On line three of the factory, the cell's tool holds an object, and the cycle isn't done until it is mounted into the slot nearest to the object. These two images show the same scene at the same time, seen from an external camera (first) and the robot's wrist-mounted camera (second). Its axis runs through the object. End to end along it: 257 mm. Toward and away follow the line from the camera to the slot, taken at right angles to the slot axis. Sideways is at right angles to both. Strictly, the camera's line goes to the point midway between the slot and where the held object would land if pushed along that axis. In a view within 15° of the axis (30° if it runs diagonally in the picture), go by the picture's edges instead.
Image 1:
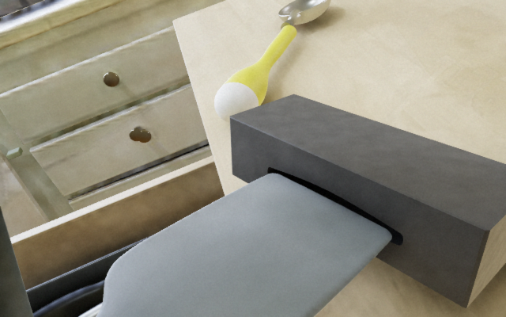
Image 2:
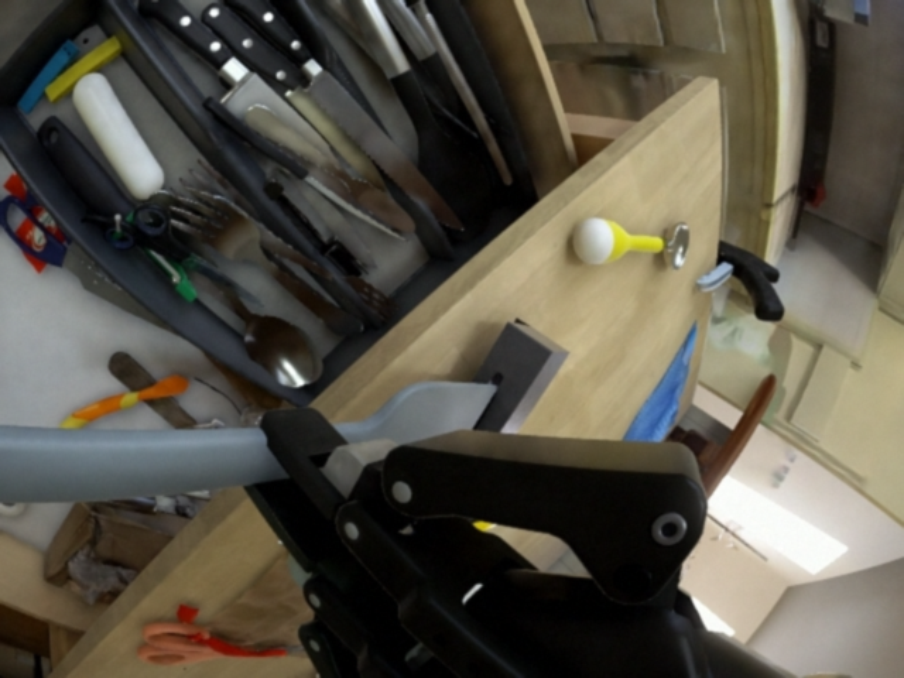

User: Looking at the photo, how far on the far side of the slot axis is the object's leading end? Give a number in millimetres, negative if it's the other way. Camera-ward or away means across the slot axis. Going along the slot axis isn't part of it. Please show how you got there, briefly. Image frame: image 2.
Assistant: Image 2: leading end at [472, 427], slot at [471, 421]
Image 1: leading end at [327, 198], slot at [326, 201]
Let g be the gap along the axis, d the offset away from image 2's camera, and s the offset downward in image 2
s ≈ 3.2 mm
In image 2 it looks 0.6 mm out along the axis: 0.47 g + 0.88 d - 0.01 s = 0.6
In image 1 it looks -0.8 mm out along the axis: 0.75 g - 0.08 d - 0.66 s = -0.8
Solving: g = 1.7 mm, d = -0.2 mm
=> -0.2
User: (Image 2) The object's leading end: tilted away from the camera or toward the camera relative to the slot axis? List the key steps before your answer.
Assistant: Leading end at [472, 427]
50 mm back along its center line: [410, 438]
If it were straight, that would be at [418, 445]
The difference has a component of 5.9 px away from the camera
At about 1.92 px/mm, that's 5.9 / 1.92 = 3.1 mm
Its back end leans asin(3.1 / 50) = 4° that way, so its leading end points toward the camera
=> Toward
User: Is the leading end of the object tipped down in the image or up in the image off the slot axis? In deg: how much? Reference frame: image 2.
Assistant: Down, 4°
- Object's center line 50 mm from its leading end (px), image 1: [215, 279]
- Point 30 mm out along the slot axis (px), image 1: [265, 237]
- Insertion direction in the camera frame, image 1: [0.74, -0.32, 0.58]
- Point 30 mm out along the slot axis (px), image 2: [442, 430]
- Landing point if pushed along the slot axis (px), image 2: [473, 426]
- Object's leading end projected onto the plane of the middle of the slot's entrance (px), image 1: [330, 196]
